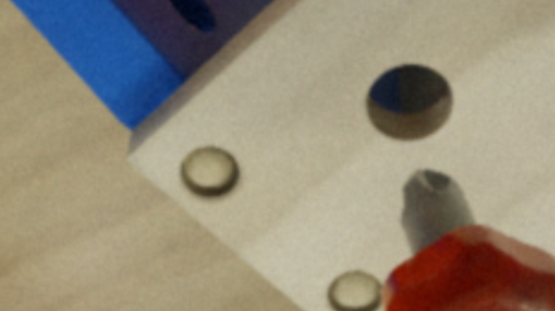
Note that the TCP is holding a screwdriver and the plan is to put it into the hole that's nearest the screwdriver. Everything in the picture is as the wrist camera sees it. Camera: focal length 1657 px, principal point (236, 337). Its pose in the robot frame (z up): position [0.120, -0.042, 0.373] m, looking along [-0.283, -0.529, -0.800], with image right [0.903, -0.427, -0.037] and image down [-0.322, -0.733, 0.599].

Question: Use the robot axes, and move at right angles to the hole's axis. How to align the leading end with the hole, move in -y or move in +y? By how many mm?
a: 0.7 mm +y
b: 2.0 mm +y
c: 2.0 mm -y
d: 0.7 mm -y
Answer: c

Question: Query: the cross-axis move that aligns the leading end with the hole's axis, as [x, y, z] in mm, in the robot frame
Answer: [-1.4, -2.0, 0.0]

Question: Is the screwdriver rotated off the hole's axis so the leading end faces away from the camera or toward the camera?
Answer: away

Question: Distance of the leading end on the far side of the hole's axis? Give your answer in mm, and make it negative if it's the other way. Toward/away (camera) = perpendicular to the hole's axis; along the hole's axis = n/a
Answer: -2.3

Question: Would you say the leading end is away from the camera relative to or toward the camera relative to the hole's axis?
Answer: toward

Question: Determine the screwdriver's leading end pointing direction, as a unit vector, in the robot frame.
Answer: [-0.14, -0.17, -0.98]

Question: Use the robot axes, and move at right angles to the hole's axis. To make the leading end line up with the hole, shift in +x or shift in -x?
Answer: -x
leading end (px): (422, 180)
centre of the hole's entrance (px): (409, 103)
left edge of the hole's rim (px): (367, 108)
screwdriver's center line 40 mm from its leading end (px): (458, 277)
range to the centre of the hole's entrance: 28.9 cm
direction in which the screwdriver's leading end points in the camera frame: [-0.02, -0.41, 0.91]
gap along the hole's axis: 29.1 mm
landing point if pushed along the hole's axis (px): (413, 91)
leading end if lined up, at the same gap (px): (418, 193)
